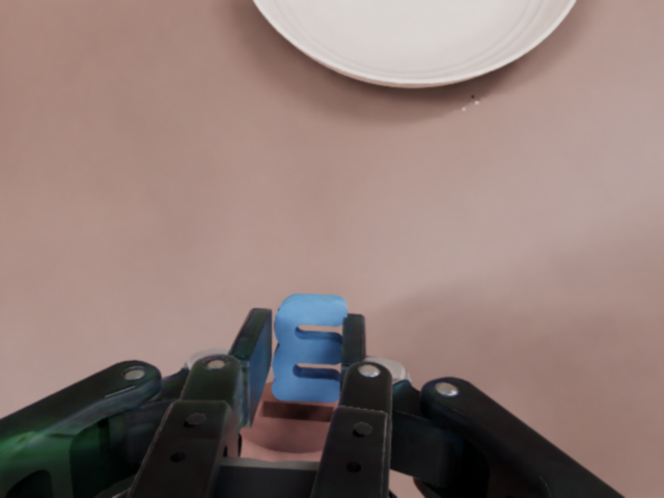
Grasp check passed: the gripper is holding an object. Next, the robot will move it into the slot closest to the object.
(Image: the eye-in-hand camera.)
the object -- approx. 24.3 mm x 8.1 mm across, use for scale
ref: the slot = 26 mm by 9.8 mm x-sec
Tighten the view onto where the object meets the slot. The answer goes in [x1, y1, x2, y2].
[190, 240, 410, 460]
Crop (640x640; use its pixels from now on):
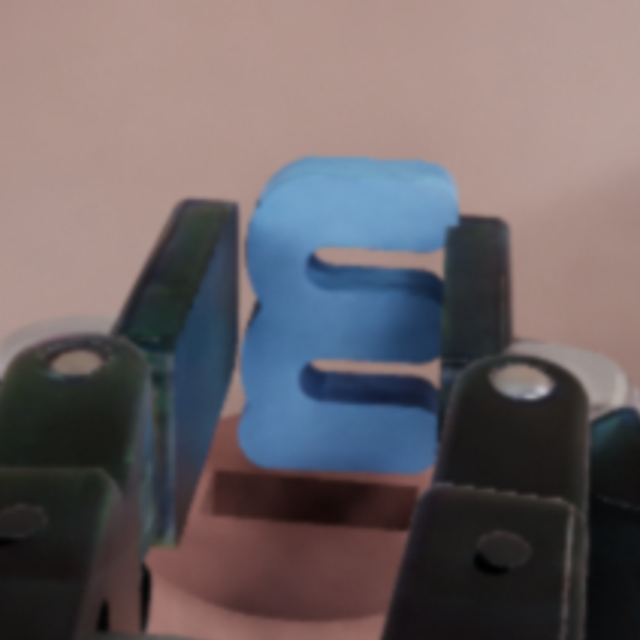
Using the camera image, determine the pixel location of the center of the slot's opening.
(311, 500)
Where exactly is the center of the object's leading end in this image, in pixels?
(338, 456)
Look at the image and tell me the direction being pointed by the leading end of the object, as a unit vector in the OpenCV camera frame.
[-0.07, 0.98, 0.21]
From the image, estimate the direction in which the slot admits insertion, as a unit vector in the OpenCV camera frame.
[-0.06, 0.97, 0.23]
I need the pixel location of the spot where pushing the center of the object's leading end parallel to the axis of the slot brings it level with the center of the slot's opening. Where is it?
(335, 508)
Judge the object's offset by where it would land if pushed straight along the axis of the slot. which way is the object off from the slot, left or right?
right
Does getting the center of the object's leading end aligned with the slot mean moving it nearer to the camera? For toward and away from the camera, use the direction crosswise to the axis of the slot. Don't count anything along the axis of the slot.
No
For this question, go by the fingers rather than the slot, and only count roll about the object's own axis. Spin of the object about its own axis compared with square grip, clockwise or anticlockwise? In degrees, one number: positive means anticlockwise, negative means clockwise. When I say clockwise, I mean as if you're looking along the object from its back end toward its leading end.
1
